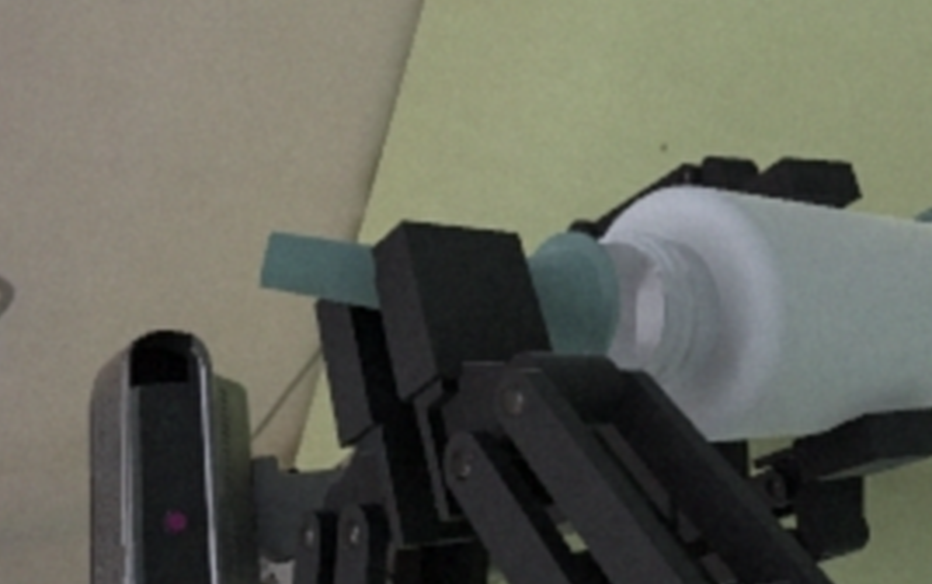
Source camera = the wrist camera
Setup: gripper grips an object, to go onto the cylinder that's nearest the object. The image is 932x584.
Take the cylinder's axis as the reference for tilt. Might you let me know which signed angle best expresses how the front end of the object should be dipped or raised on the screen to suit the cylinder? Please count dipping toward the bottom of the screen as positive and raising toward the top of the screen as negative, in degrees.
-4.3°

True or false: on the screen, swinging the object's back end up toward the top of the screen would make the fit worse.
True

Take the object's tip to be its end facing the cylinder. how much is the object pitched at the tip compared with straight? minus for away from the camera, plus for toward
+3.2°

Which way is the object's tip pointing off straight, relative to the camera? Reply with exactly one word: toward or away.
toward

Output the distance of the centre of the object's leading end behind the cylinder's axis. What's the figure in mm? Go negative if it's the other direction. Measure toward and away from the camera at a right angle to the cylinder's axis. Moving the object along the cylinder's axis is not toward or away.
-7

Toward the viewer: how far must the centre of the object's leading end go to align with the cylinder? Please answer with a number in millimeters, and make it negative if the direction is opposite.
-7

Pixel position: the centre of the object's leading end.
[566, 307]

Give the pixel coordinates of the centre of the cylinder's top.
[612, 308]

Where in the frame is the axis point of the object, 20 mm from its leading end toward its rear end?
[451, 289]

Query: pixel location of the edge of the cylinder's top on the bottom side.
[609, 385]

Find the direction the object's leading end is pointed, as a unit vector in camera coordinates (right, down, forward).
[0.79, 0.22, 0.58]

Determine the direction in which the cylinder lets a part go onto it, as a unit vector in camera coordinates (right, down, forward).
[0.76, 0.15, 0.63]

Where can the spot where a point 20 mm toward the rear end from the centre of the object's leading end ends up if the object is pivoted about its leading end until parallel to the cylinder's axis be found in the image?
[455, 300]

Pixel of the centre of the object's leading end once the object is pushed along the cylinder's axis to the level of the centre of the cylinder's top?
[647, 312]

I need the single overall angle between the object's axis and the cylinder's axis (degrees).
5.4
